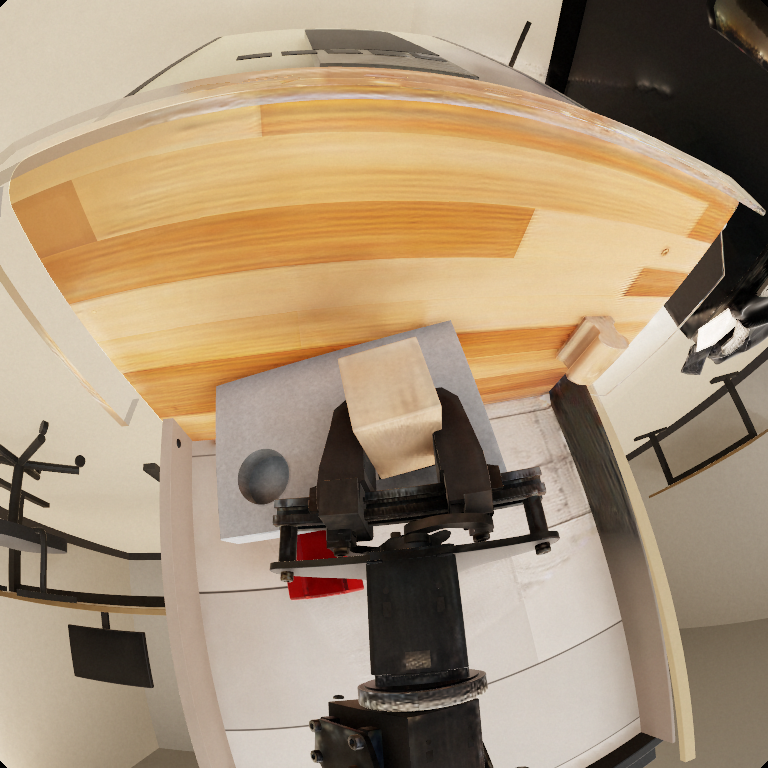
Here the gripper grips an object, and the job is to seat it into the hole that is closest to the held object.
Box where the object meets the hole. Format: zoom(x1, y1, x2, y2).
zoom(340, 370, 500, 530)
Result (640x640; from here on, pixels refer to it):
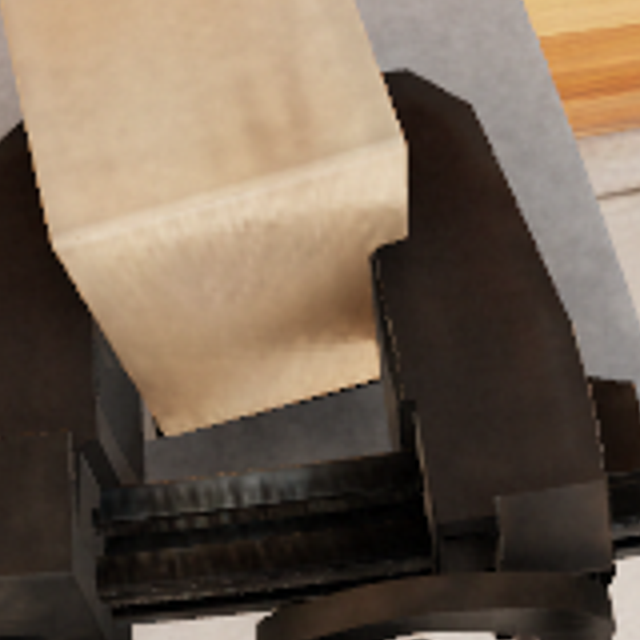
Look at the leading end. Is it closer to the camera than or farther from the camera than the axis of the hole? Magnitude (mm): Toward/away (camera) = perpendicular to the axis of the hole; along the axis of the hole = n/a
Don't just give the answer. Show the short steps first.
Leading end at (255, 293), hole at (239, 293)
Gap along the axis ≈ 3.1 mm
Pushed straight in, it lands at (258, 301)
Its miss has a component of 14.0 px closer to the camera
Scale that way ≈ 7.69 px/mm
Offset = 14.0 / 7.69 = 1.8 mm
Answer: closer, 1.8 mm
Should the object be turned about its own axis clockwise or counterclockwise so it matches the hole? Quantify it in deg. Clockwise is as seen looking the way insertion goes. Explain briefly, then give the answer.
Across its leading end, its midline runs from (138, 325) to (372, 259)
Matched to the hole, that would run from (137, 322) to (373, 262)
So it's rolled about 2° counterclockwise
Answer: clockwise, 2 degrees
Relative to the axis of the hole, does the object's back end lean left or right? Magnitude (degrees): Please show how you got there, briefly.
Leading end at (255, 293)
50 mm back along its center line: (202, 103)
If it were straight, that would be at (193, 110)
The difference has a component of 10.5 px right
At about 11.22 px/mm, that's 10.5 / 11.22 = 0.9 mm
Its back end leans asin(0.9 / 50) = 1° that way, so its leading end points left
Answer: right, 1 degree
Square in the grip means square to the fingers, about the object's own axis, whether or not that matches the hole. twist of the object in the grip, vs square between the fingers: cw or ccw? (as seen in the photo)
ccw
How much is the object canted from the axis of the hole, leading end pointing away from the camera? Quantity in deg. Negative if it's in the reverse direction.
0
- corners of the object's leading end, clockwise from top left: (111, 217), (337, 153), (407, 371), (166, 439)
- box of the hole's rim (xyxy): [95, 150, 393, 442]
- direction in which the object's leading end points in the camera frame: [0.14, 0.48, 0.86]
